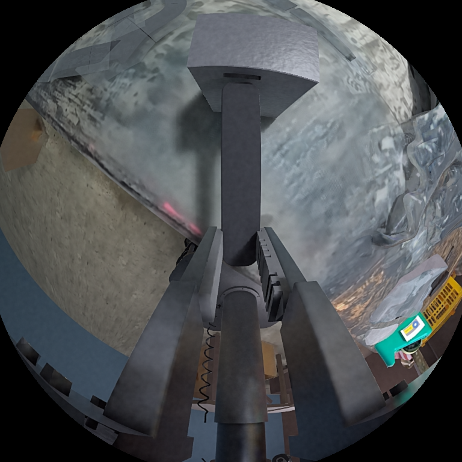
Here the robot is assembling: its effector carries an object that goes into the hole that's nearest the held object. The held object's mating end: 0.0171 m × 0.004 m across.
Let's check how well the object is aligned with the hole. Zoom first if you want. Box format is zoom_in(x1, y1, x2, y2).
zoom_in(180, 60, 330, 210)
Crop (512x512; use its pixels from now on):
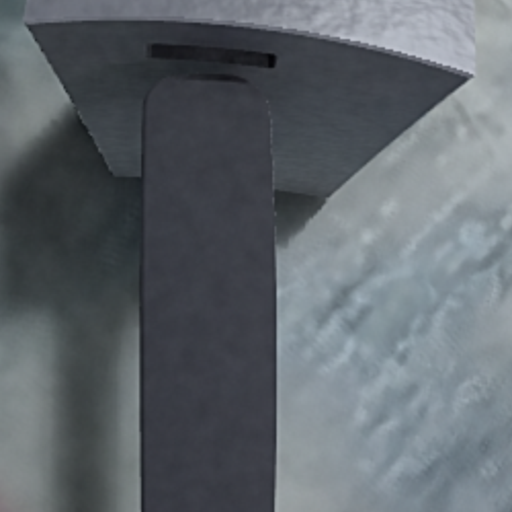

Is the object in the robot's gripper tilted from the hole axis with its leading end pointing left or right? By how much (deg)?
Left, 4.6 degrees

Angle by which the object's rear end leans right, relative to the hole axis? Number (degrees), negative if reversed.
4.6

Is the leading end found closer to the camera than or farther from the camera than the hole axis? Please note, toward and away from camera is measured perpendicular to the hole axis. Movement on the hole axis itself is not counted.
Farther

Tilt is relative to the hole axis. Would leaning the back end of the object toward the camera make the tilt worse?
Yes

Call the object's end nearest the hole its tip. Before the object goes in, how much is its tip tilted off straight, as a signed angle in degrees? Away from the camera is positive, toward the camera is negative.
+10.9°
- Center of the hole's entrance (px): (210,54)
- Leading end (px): (205,79)
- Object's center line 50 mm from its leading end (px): (207,419)
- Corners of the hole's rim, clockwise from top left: (142,43), (279,54), (274,69), (145,58)
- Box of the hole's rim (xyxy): [142, 43, 279, 69]
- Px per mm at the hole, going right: 7.4
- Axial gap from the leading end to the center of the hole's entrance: 3.4 mm
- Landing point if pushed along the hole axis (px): (207,59)
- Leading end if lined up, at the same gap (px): (208,74)
